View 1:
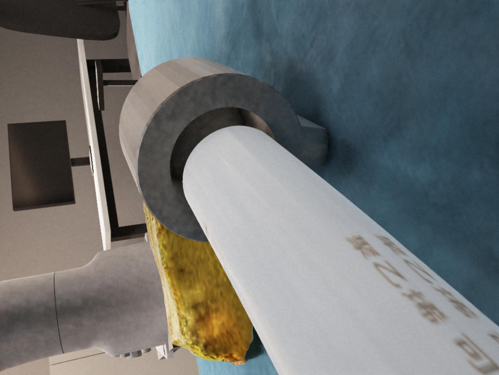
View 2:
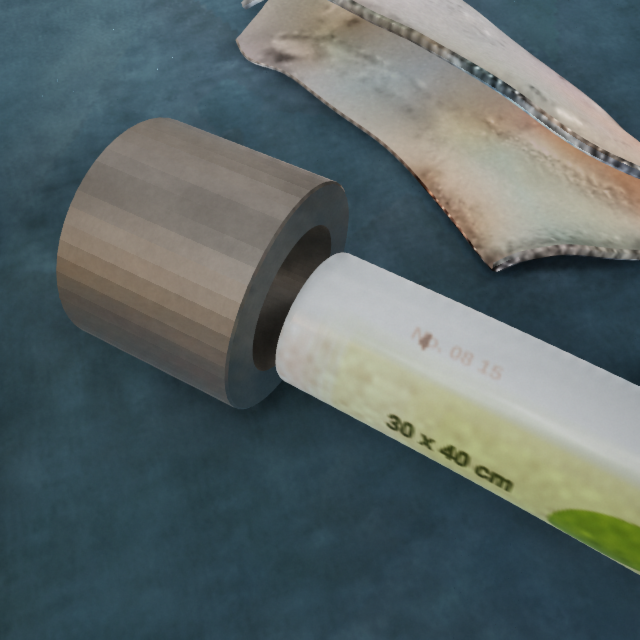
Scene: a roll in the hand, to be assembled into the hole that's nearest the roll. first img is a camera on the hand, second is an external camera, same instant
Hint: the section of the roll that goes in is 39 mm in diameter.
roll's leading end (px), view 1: (232, 174)
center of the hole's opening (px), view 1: (226, 163)
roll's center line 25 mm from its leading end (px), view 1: (256, 204)
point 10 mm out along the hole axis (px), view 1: (234, 172)
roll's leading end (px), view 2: (311, 314)
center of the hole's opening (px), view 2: (294, 299)
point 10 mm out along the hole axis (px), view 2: (326, 313)
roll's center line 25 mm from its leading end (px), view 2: (392, 356)
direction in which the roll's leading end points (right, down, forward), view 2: [-0.85, -0.43, 0.30]
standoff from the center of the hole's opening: 6 mm
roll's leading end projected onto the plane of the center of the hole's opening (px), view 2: (290, 305)
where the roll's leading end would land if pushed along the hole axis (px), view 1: (227, 168)
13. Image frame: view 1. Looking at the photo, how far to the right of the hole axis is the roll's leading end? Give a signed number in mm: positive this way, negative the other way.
0
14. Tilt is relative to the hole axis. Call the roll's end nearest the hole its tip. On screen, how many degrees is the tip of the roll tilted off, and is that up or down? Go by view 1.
3°, up
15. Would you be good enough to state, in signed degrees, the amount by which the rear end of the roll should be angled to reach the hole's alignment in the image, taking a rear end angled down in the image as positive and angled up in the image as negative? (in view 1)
-3°
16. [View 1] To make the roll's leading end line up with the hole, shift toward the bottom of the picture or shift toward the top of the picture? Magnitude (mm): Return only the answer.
2 mm up
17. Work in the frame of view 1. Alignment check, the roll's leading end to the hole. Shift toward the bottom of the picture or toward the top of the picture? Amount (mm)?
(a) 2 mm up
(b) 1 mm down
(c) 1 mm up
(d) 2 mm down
a
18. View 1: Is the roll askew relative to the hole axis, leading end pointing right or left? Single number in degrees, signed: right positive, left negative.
1
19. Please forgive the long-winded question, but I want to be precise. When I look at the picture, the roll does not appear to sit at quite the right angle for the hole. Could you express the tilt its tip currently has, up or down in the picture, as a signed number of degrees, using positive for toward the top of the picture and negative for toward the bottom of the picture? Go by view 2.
+2°
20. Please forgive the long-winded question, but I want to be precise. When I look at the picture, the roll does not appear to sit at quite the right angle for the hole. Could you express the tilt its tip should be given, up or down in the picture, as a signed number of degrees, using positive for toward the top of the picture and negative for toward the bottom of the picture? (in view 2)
-2°
